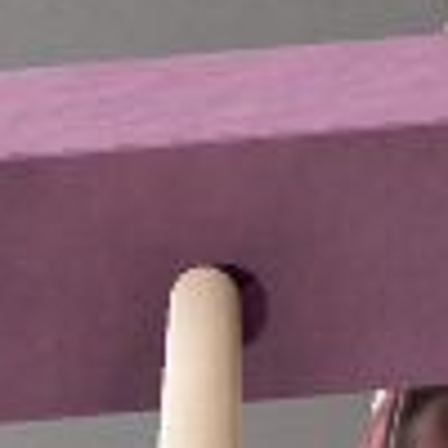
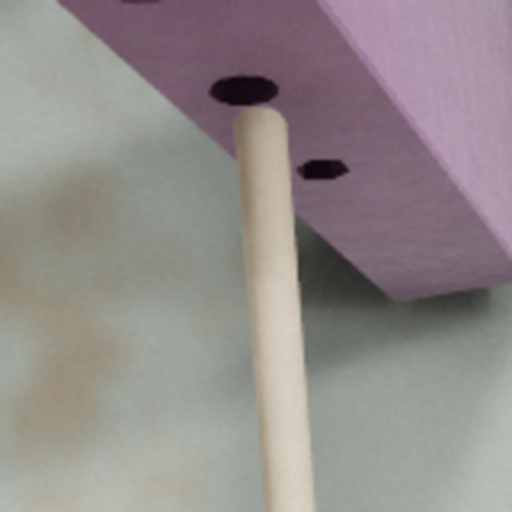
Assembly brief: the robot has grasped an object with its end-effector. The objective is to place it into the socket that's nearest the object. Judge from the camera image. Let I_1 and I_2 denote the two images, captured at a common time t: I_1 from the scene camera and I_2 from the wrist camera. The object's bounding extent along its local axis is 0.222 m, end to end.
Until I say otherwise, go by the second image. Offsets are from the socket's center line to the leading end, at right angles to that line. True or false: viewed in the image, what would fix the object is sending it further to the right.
False

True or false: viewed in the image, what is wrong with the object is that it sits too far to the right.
True

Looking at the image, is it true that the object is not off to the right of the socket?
No

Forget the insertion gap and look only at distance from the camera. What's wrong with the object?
Too close to the camera.

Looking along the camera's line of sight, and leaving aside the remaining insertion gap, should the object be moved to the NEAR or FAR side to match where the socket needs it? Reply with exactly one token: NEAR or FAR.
FAR

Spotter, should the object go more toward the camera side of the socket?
No
